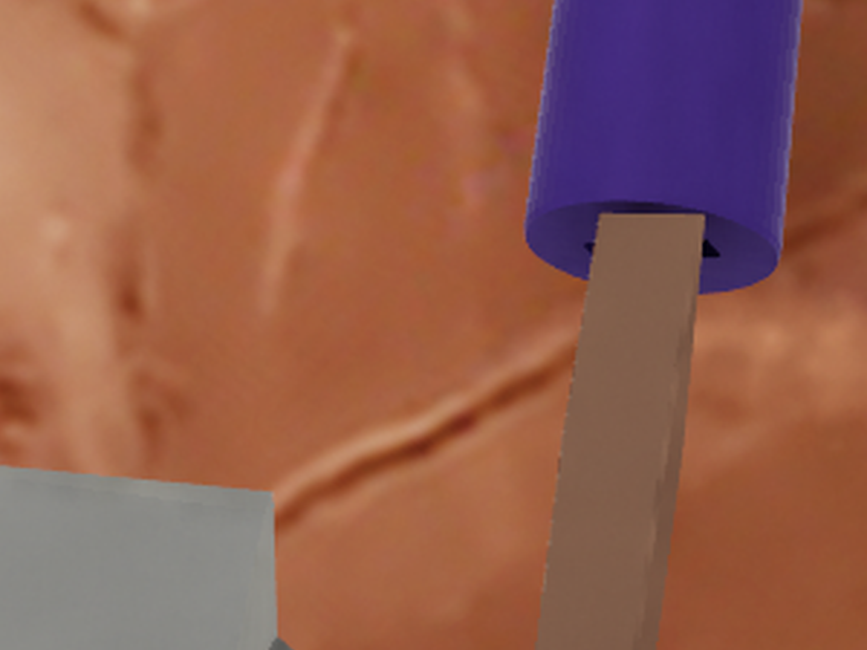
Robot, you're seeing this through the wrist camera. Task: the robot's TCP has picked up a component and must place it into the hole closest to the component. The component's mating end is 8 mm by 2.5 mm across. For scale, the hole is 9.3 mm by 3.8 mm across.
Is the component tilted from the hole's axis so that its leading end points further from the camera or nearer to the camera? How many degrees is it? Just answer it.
Nearer, 10°

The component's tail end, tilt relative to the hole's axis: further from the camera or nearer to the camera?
Further

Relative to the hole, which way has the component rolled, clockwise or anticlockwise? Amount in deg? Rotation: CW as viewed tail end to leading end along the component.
Anticlockwise, 6°

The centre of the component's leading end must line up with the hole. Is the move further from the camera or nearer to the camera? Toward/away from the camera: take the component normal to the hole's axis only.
Further

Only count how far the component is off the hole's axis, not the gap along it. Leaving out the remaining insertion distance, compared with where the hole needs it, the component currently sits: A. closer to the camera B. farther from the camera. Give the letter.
A

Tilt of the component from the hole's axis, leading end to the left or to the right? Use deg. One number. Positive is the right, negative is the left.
1

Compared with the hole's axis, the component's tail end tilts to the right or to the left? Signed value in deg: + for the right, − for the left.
-1

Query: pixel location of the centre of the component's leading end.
[651, 215]

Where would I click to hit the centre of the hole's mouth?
[651, 250]

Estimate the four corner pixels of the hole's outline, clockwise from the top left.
[580, 243], [704, 236], [723, 257], [601, 263]

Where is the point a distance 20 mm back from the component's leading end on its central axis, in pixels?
[612, 518]

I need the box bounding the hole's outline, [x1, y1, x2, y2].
[580, 236, 723, 263]

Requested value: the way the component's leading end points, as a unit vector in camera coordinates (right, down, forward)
[0.12, -0.97, 0.20]

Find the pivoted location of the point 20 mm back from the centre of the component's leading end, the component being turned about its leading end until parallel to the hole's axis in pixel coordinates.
[619, 510]

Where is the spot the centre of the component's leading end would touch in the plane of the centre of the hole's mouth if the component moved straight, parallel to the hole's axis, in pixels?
[652, 205]
